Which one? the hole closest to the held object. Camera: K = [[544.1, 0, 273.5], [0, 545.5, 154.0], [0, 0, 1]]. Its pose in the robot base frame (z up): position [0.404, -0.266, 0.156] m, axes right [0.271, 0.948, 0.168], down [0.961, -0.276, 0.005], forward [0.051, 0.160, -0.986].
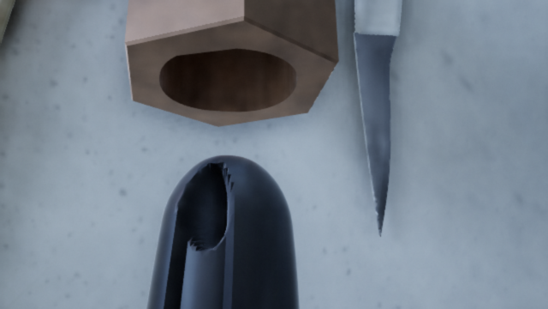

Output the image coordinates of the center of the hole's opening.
(228,83)
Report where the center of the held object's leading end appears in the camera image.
(229,158)
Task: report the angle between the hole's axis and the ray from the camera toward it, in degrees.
62°
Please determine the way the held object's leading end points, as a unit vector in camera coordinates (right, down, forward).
[0.01, -0.95, 0.32]
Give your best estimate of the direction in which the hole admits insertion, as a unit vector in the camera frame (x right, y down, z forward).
[-0.01, -0.94, 0.35]
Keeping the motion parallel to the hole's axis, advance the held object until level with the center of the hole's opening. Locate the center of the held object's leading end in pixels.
(230,51)
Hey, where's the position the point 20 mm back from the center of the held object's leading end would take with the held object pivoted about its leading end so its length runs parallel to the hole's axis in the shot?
(227,272)
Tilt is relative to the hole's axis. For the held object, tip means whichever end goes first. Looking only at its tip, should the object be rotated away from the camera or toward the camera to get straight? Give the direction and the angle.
Away from the camera, 2°
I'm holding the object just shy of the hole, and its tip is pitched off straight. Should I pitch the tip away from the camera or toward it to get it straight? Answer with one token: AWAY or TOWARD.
AWAY
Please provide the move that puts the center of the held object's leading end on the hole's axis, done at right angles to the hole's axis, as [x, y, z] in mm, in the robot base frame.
[4.7, -0.7, -12.5]
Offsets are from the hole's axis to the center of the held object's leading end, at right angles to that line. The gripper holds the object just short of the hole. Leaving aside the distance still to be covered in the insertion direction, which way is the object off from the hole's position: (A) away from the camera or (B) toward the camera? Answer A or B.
B
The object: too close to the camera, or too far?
Too close
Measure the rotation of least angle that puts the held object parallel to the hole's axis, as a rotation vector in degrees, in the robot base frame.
[-1, -1, 1]
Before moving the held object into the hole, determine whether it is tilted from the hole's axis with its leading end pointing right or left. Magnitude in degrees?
right, 1°
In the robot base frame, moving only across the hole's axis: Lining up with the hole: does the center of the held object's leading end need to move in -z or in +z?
-z
